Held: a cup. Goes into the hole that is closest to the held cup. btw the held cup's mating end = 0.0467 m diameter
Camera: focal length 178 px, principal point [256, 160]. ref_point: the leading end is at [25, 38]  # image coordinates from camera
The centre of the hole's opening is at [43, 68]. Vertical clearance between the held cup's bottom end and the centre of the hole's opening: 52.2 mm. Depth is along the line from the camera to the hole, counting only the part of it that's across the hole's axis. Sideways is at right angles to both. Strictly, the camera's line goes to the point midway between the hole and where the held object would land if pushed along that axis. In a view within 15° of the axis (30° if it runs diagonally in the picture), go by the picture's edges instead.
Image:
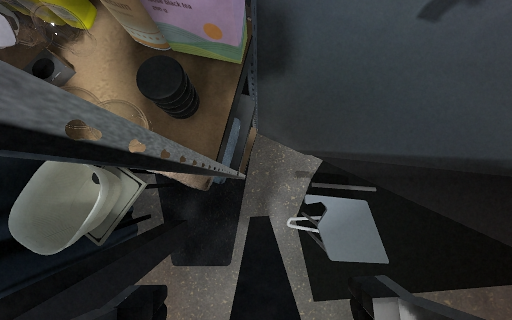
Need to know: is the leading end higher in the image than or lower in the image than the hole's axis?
higher
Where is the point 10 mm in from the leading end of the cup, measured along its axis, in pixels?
[18, 34]
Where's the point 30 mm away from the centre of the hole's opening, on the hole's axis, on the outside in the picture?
[24, 59]
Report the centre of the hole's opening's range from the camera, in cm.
61.8 cm
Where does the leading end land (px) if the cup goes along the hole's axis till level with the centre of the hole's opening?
[57, 57]
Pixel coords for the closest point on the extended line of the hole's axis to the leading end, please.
[9, 50]
